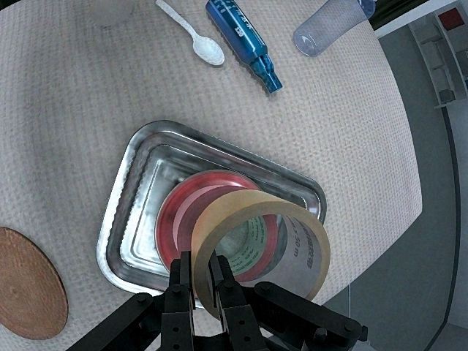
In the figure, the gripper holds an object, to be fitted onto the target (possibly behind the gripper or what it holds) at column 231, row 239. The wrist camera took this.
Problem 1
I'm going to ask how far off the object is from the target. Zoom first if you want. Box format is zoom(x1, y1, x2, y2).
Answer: zoom(100, 140, 310, 350)
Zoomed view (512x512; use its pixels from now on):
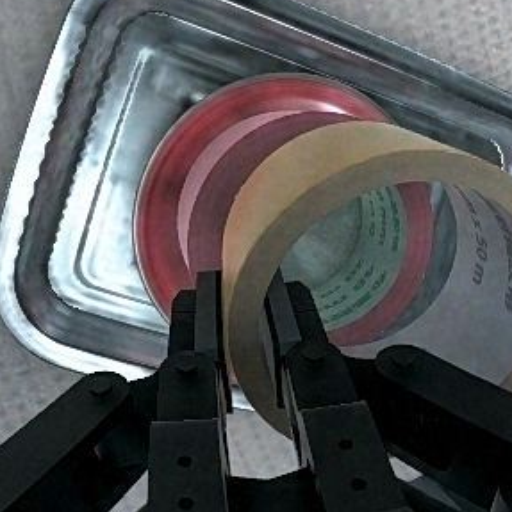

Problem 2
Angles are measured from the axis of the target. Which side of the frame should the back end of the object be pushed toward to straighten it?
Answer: Right

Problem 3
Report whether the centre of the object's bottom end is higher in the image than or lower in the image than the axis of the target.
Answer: Higher

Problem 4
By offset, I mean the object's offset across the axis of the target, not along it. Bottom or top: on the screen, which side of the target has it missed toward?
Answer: top

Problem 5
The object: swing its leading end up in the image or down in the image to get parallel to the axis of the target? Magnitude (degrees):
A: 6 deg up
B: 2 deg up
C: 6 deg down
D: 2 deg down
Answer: C

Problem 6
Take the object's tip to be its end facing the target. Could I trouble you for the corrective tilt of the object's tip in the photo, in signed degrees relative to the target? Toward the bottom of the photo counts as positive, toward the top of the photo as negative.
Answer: +6°

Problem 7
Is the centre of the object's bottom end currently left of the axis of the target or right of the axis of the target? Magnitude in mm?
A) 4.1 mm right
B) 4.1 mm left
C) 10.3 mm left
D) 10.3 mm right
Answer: A

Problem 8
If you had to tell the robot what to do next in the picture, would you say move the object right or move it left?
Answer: I'd say move it left.
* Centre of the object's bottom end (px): (356, 251)
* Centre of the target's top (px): (320, 242)
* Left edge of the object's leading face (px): (222, 254)
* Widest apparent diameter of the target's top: 257 px
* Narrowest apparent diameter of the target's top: 239 px
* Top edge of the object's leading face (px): (360, 120)
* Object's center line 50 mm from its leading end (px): (402, 314)
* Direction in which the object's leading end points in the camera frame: [-0.19, -0.06, 0.98]
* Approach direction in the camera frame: [-0.34, 0.05, 0.94]
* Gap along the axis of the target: 25.7 mm
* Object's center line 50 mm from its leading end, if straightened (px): (429, 292)
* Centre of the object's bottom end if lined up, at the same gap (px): (345, 258)
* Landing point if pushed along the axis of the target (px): (330, 236)
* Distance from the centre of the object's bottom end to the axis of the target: 4.5 mm
